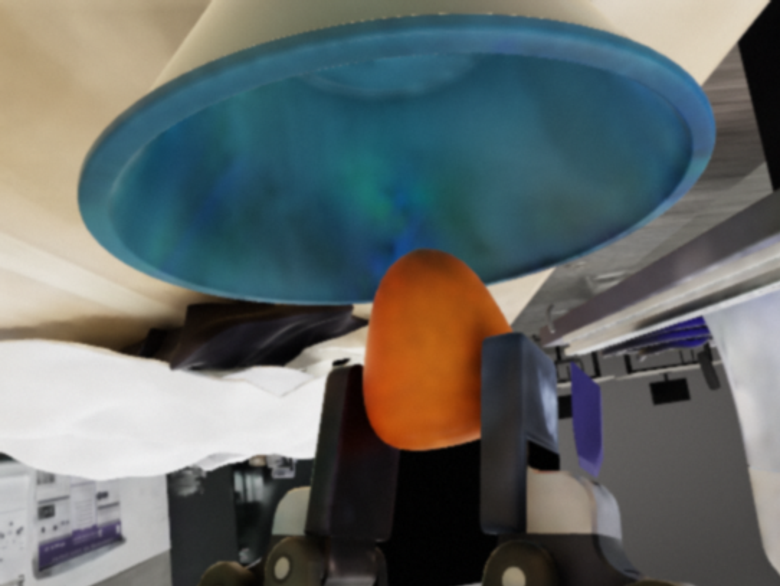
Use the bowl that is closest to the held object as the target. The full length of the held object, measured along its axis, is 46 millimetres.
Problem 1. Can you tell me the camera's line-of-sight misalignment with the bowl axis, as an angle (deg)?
70 degrees
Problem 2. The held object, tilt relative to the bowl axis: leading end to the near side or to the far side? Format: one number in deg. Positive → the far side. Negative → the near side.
-4
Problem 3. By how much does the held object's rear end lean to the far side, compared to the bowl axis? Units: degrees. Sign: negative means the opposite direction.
4
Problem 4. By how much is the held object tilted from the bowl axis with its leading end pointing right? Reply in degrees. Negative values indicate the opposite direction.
-1
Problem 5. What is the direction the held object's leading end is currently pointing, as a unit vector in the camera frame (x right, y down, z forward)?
[-0.17, -0.98, 0.07]
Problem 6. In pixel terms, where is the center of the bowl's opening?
x=416, y=233
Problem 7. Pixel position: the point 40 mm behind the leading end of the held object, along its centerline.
x=449, y=417
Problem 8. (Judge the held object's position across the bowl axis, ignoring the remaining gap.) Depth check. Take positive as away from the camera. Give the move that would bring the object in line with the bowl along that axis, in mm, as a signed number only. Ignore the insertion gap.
-8.2
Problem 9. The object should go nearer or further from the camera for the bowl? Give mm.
Nearer, 8.2 mm.
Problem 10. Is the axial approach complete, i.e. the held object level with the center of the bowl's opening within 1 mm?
yes
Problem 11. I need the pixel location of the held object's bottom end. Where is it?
x=420, y=248
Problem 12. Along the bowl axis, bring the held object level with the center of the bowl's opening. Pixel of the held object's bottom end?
x=420, y=246
